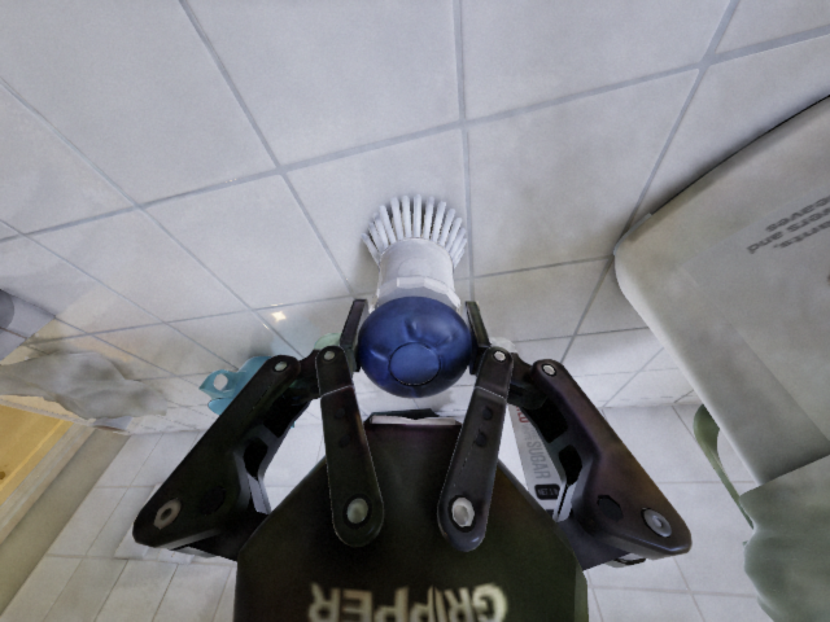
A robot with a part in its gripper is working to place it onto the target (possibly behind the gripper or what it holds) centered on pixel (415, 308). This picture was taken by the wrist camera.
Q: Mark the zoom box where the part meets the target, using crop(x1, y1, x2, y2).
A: crop(320, 240, 520, 440)
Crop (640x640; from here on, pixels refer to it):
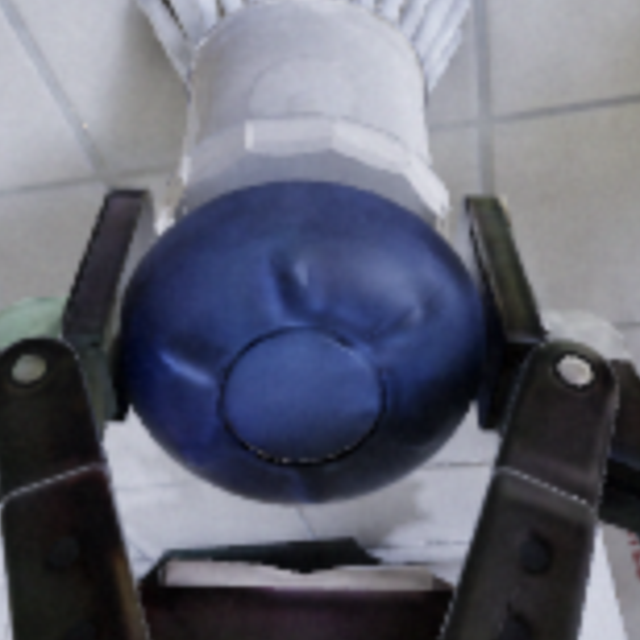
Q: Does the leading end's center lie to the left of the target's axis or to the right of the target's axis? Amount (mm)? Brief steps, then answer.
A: Leading end at (301, 348), target at (304, 218)
Gap along the axis ≈ 28.0 mm
Pushed straight on, it lands at (303, 219)
Its miss has a component of 1.1 px to the left
Scale that way ≈ 5.39 px/mm
Offset = 1.1 / 5.39 = 0.2 mm
Final answer: 0.2 mm left
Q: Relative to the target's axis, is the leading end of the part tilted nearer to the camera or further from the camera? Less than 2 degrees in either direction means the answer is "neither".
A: Further
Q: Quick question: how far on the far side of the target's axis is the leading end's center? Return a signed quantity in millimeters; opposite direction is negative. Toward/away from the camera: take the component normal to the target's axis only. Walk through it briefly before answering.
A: Leading end at (301, 348), target at (304, 218)
Gap along the axis ≈ 28.0 mm
Pushed straight on, it lands at (303, 219)
Its miss has a component of 1.0 px further from the camera
Scale that way ≈ 3.56 px/mm
Offset = 1.0 / 3.56 = 0.3 mm
Final answer: 0.3
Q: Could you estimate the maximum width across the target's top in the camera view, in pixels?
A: 280
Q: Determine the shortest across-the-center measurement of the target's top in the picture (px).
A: 184
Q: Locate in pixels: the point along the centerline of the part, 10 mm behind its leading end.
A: (300, 384)
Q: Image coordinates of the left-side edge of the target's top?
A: (163, 216)
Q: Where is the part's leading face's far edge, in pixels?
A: (299, 488)
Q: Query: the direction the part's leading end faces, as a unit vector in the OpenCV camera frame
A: [0.00, -0.41, 0.91]
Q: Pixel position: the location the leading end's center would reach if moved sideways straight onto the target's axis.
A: (302, 347)
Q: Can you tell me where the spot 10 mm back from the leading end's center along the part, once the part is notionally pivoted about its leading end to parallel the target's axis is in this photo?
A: (300, 403)
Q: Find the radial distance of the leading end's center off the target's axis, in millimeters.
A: 0.4
